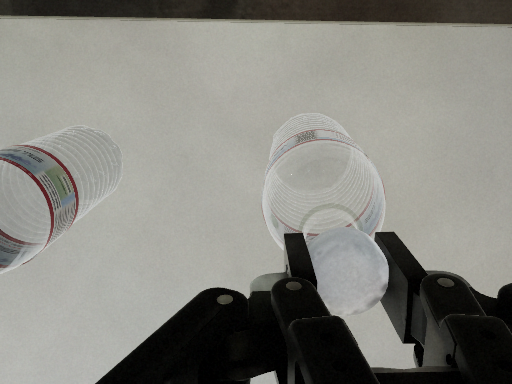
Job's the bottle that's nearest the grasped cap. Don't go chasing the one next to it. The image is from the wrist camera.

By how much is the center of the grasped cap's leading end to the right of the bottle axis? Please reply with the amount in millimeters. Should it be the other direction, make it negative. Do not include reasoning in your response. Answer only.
1.1
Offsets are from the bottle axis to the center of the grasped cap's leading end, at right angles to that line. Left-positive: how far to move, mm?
1.1 mm
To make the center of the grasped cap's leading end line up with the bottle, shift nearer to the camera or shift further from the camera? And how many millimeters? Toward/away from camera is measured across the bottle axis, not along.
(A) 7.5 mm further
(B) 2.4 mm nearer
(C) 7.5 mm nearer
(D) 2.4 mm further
D
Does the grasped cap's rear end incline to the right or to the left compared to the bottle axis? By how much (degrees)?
5.7 deg right
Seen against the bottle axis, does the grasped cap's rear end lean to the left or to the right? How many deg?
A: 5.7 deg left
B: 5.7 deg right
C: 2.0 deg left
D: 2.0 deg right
B
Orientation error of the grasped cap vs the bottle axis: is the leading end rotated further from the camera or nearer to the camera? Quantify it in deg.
2.1 deg further
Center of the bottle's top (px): [332, 244]
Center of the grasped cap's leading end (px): [341, 265]
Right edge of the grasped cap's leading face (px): [381, 255]
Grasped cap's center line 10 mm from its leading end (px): [347, 277]
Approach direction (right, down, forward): [0.07, -0.27, 0.96]
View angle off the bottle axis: 22.7 deg
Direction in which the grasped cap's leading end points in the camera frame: [-0.02, -0.21, 0.98]
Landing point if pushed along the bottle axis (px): [334, 238]
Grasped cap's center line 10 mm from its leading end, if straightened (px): [344, 278]
